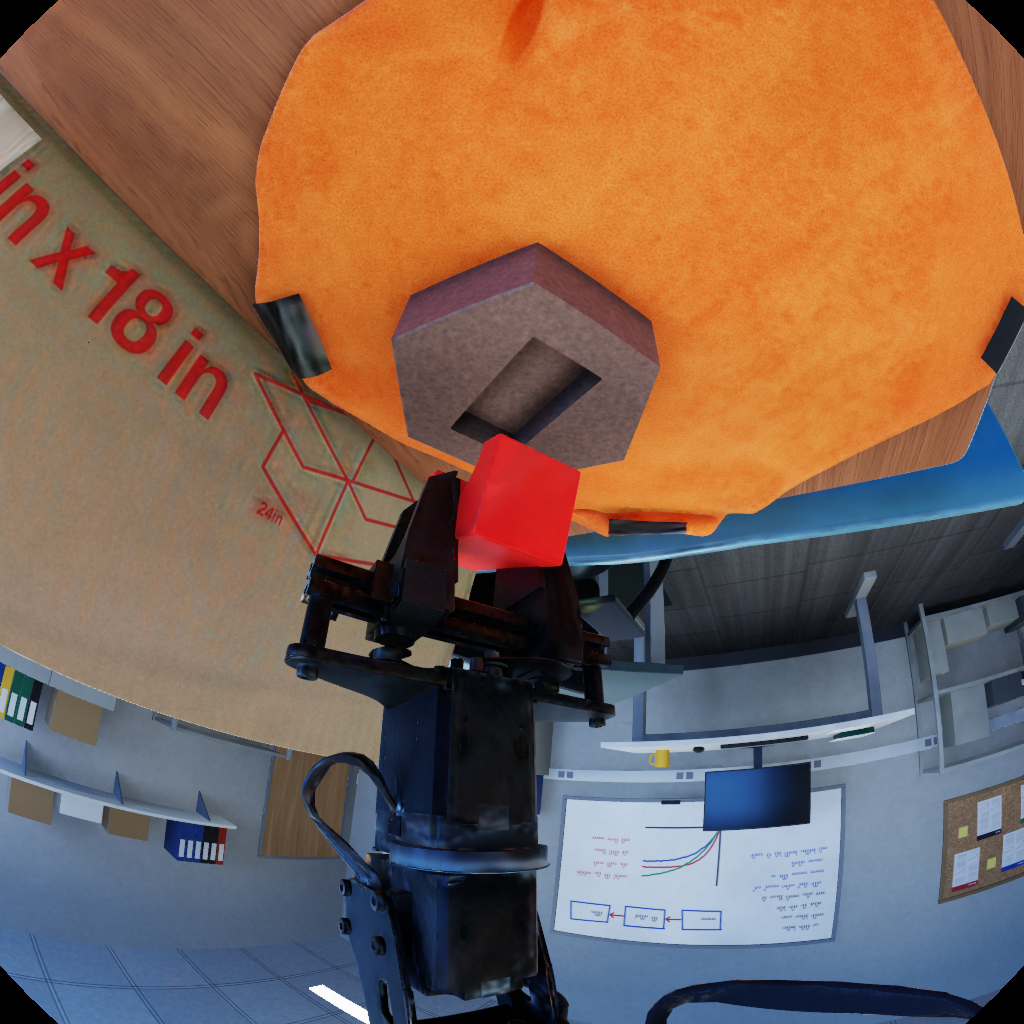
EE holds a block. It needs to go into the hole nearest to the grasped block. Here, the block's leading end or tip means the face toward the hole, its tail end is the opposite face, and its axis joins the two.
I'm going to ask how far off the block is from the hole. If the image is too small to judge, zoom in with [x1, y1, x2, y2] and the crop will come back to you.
[360, 290, 750, 680]
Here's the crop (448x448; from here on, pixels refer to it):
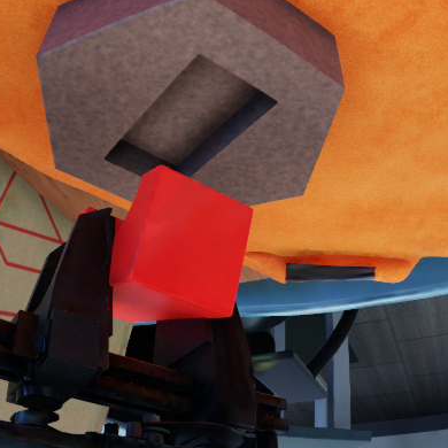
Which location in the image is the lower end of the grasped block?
(155, 210)
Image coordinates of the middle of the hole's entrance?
(184, 131)
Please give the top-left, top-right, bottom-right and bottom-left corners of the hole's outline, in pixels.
(198, 53), (278, 102), (173, 191), (103, 159)
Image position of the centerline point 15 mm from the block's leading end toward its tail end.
(142, 257)
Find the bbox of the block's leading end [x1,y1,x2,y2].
[77, 162, 255, 242]
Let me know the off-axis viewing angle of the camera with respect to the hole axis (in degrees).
46
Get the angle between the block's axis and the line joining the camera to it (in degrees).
70
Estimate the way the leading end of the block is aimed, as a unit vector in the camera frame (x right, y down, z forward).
[0.23, -0.93, 0.28]
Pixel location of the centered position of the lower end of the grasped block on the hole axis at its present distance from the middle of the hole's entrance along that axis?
(175, 208)
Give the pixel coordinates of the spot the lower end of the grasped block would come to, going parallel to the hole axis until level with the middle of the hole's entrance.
(166, 133)
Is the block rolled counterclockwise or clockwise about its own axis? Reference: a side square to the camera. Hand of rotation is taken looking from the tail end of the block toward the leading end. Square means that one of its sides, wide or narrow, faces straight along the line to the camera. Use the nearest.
clockwise
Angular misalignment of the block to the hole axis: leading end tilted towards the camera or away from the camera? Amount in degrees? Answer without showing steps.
15° towards
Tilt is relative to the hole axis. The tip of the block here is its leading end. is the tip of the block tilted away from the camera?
no
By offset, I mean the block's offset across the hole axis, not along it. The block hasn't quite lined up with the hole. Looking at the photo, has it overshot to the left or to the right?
It has overshot to the left.
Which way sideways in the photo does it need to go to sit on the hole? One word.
right
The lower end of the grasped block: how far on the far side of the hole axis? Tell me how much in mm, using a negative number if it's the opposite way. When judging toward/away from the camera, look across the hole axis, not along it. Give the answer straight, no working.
+1.9
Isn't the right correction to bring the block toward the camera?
Yes
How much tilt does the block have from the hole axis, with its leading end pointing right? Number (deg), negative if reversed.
+7
